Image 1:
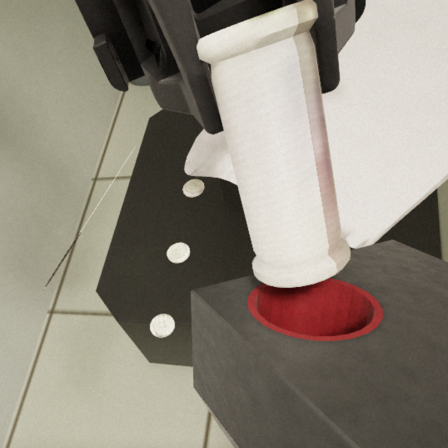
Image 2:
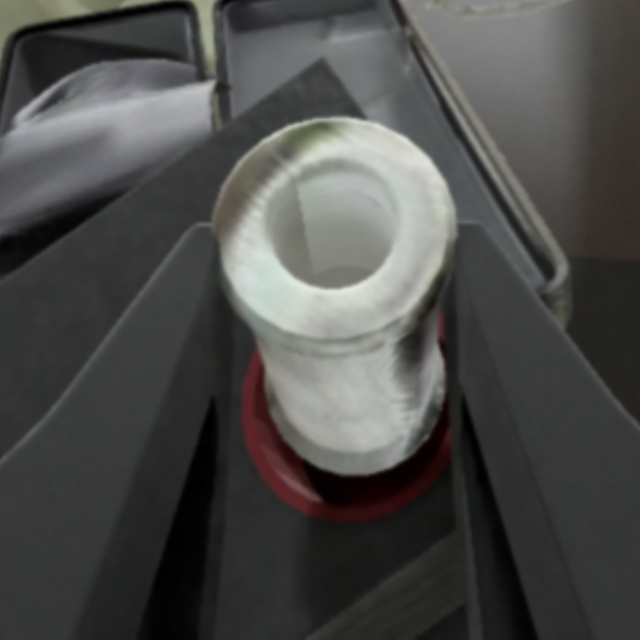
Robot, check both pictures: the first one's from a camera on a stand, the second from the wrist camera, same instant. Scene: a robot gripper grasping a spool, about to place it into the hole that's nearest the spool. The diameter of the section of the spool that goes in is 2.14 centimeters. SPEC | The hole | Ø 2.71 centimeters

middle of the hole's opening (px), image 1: [312, 304]
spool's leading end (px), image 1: [301, 266]
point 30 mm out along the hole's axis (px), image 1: [329, 175]
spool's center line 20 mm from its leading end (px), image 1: [285, 180]
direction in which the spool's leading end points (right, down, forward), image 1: [0.29, 0.84, 0.47]
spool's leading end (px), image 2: [355, 382]
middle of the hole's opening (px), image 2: [351, 392]
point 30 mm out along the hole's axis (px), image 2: [267, 319]
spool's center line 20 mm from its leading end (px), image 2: [346, 332]
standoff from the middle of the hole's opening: 9.2 mm
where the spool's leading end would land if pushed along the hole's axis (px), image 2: [377, 402]
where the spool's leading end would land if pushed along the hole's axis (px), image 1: [297, 301]

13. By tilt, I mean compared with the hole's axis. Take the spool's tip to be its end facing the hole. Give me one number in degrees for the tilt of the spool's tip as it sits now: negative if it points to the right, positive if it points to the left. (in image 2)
+15°

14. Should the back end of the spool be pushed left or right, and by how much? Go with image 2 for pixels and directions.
Left, 15°

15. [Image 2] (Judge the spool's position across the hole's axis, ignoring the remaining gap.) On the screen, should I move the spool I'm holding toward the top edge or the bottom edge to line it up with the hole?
top

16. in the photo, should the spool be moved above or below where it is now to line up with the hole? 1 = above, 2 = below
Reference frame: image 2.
1
